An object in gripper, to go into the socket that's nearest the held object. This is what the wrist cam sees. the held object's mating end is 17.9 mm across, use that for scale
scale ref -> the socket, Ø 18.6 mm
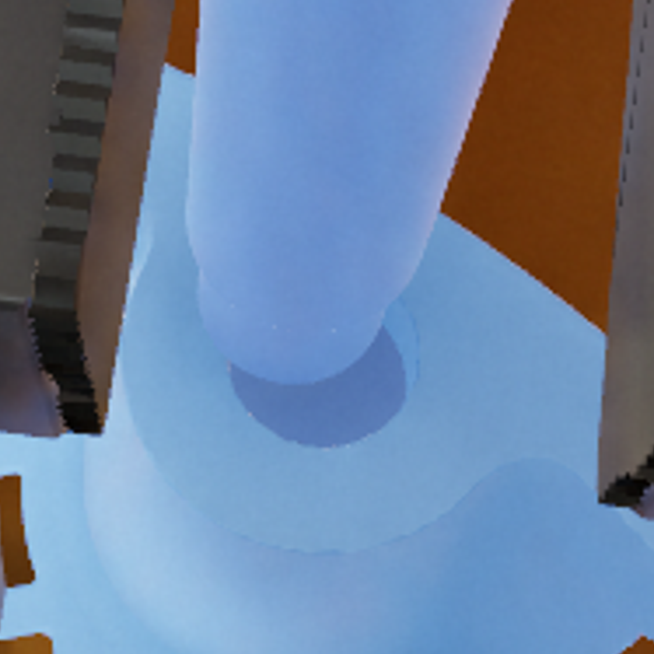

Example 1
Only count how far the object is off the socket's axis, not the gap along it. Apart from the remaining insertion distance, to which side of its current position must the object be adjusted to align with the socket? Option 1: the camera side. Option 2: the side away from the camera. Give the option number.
1
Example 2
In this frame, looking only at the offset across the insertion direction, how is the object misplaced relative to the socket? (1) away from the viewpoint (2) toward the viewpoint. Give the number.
1
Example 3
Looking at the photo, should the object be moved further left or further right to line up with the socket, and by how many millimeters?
Further right, 4.0 mm
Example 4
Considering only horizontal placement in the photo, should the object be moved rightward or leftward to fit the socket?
It should be moved rightward.
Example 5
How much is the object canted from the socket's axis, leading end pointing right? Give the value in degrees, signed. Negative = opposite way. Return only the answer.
-1
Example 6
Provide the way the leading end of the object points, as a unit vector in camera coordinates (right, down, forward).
[-0.08, 0.43, 0.90]
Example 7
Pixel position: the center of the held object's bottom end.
(290, 297)
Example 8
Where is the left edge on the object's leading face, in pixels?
(198, 279)
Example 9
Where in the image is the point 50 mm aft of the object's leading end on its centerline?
(338, 66)
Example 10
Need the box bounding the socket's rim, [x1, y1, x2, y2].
[226, 259, 419, 446]
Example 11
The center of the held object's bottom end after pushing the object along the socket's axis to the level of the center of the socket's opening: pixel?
(289, 308)
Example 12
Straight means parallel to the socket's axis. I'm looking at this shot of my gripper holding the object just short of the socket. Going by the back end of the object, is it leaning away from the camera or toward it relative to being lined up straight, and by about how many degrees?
Away from the camera, 3°
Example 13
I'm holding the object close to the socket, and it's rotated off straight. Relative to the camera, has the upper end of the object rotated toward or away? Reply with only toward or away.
away
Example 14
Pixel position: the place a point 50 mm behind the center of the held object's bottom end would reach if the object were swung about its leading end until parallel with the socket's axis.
(322, 99)
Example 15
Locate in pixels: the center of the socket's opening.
(322, 351)
